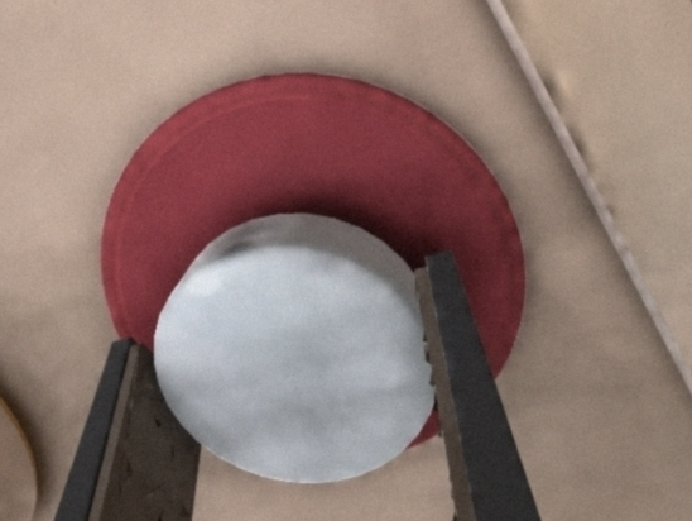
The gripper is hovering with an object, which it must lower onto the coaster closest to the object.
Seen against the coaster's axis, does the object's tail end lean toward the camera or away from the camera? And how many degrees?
away, 2.6 degrees
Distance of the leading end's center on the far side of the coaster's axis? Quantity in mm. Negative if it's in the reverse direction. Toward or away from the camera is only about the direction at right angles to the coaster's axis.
1.3
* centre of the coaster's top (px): [301, 297]
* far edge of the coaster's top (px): [253, 453]
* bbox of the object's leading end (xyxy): [179, 211, 433, 431]
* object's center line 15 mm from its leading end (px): [290, 378]
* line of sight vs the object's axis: 33.1 degrees
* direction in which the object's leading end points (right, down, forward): [0.15, -0.46, 0.87]
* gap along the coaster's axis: 11.3 mm
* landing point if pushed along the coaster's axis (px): [310, 305]
